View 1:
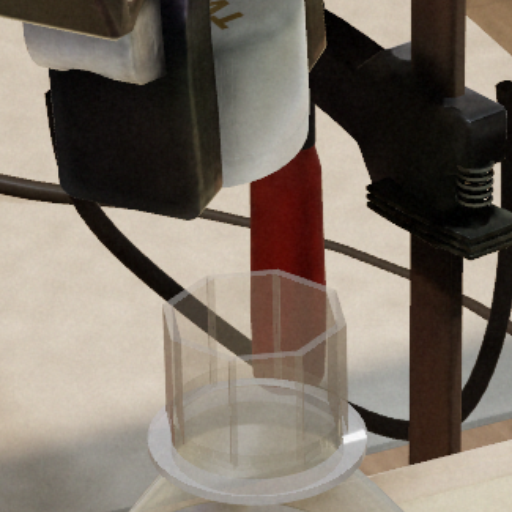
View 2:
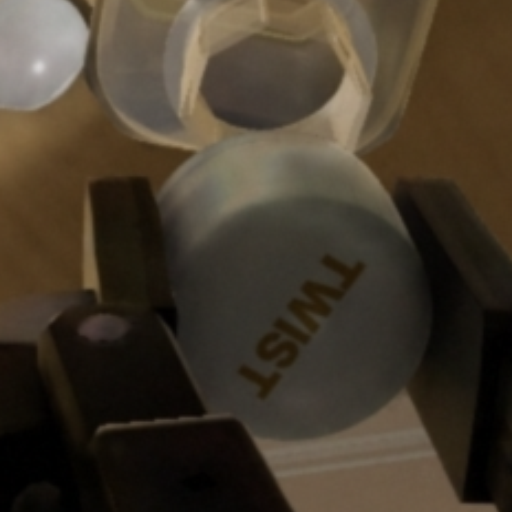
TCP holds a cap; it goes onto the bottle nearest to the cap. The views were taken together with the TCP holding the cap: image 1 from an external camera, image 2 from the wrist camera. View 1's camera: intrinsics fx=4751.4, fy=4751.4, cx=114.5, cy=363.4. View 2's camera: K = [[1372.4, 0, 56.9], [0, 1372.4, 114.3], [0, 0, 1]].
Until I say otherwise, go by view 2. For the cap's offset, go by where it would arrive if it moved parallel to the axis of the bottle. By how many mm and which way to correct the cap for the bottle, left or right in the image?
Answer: 3.1 mm right
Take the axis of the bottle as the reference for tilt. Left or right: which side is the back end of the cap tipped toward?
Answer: Right
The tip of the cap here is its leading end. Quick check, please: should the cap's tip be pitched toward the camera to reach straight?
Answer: Yes
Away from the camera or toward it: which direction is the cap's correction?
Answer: Toward the camera.
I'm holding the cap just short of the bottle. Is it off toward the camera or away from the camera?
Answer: It's off away from the camera.
